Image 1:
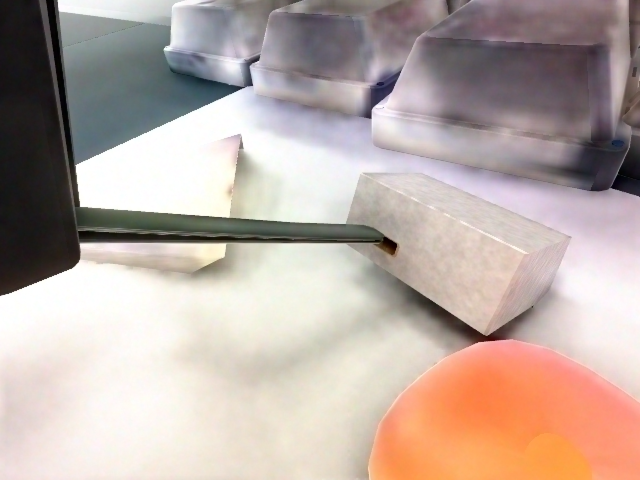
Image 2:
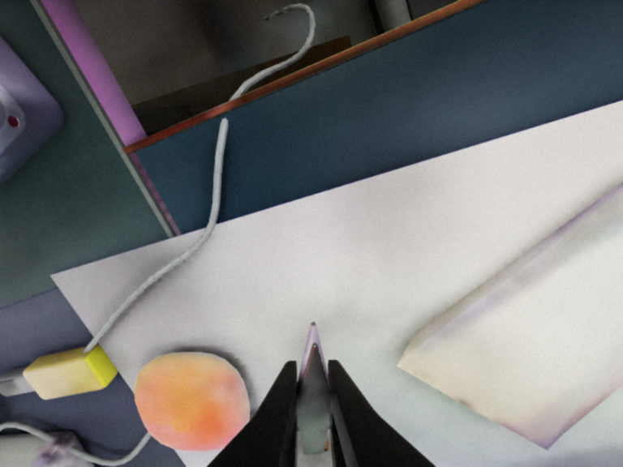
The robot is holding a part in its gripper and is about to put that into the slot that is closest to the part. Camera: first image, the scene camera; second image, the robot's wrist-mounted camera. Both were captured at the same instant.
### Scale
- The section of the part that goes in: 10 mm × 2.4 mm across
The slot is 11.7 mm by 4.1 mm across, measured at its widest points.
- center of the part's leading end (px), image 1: [377, 234]
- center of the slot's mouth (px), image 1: [380, 241]
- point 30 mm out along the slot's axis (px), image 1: [306, 255]
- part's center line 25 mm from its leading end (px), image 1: [301, 231]
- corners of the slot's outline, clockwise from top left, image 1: [368, 226], [398, 244], [393, 256], [364, 238]
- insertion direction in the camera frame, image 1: [0.72, -0.12, 0.68]
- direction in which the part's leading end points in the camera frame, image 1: [0.86, 0.02, 0.51]
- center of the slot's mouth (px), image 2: [315, 446]
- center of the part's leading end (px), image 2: [313, 452]
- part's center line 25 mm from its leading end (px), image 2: [313, 441]
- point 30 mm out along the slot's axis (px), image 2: [297, 432]
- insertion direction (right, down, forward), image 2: [0.26, 0.65, 0.71]
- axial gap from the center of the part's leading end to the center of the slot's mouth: 3.0 mm
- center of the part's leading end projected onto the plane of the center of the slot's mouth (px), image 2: [315, 453]
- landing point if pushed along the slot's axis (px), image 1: [384, 233]
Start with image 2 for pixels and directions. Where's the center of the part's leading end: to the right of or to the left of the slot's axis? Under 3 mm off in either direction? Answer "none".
none
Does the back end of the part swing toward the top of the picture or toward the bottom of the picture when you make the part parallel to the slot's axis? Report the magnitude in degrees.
1° up
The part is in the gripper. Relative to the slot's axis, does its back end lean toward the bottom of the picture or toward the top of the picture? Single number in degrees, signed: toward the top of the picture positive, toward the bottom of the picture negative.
-1
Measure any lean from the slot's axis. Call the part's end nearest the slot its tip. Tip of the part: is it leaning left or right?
Left.
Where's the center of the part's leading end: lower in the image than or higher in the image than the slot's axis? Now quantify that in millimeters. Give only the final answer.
2.8 mm lower
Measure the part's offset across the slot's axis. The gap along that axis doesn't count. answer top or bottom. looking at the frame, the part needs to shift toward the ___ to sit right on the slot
top
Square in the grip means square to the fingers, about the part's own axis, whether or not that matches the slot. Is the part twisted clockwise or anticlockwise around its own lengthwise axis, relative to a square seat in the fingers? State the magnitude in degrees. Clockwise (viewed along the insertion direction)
2° anticlockwise
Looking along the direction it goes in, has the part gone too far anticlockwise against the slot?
Yes
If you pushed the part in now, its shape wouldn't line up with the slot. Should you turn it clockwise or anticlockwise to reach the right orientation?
Turn it clockwise.
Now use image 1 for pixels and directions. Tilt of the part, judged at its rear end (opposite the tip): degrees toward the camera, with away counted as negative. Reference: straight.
-12°
